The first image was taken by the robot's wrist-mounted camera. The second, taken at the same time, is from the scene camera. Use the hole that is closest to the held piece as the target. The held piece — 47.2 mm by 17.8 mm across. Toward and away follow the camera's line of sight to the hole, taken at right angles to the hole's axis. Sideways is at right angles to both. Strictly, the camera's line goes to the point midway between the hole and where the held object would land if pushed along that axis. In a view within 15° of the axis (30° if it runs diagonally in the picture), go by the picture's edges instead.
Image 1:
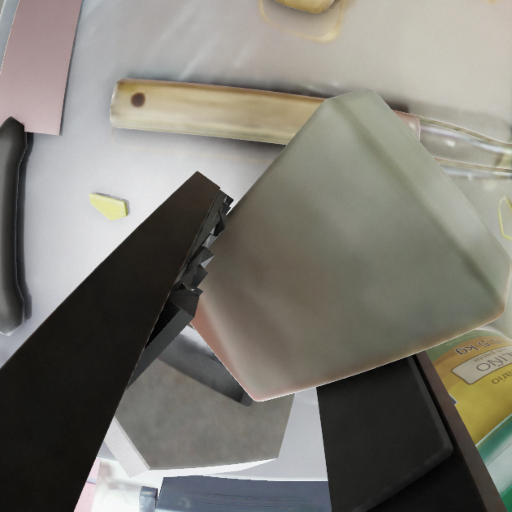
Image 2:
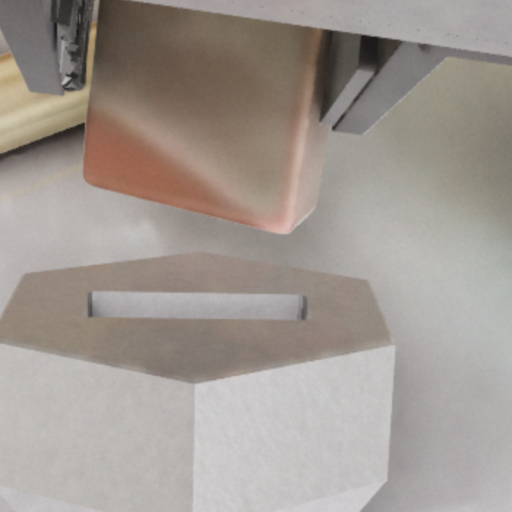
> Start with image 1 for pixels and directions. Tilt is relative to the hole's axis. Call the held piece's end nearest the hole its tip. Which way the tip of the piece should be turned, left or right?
It should be turned to the right.
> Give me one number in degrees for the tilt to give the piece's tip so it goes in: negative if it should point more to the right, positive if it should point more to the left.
-7.5°
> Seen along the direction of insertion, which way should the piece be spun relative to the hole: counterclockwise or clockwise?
It should be spun counterclockwise.
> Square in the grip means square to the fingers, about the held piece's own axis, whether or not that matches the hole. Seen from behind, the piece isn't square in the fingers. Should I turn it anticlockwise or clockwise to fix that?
anticlockwise
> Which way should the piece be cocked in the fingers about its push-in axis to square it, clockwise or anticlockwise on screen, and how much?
anticlockwise, 23.1°
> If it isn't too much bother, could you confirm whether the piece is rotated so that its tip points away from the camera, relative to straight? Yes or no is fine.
Yes
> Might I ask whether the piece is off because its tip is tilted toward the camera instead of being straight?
No
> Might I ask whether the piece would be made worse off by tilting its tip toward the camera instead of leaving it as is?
No
